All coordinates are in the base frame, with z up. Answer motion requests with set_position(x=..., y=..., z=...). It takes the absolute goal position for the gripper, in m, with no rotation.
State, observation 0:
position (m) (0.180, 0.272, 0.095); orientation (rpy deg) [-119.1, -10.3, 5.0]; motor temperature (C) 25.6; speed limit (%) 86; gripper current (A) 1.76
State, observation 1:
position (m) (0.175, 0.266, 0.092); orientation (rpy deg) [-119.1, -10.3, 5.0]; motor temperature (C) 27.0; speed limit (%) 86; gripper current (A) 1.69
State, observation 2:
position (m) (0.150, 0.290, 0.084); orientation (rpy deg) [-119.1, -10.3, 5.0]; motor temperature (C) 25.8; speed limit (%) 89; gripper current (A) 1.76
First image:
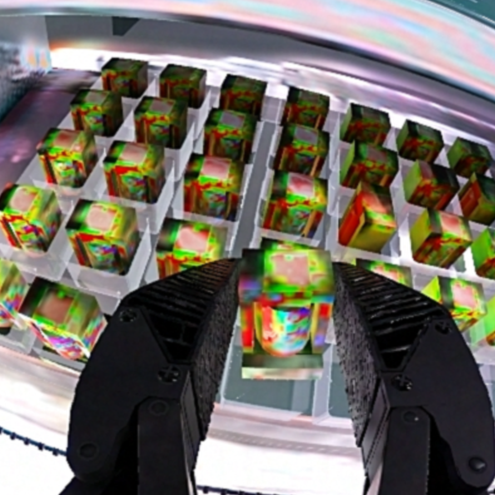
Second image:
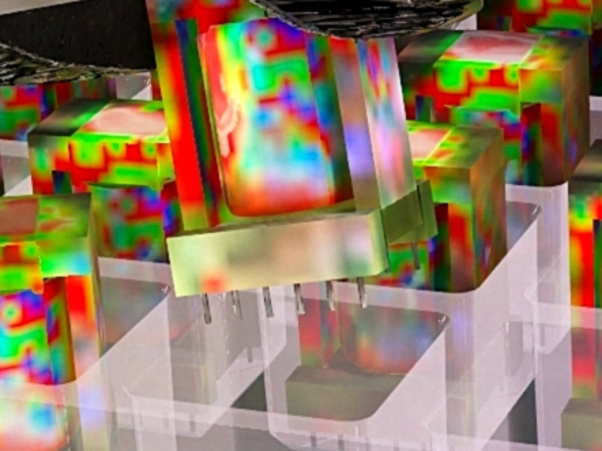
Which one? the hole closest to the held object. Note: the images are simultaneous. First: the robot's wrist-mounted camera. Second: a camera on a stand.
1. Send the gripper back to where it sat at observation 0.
set_position(x=0.180, y=0.272, z=0.095)
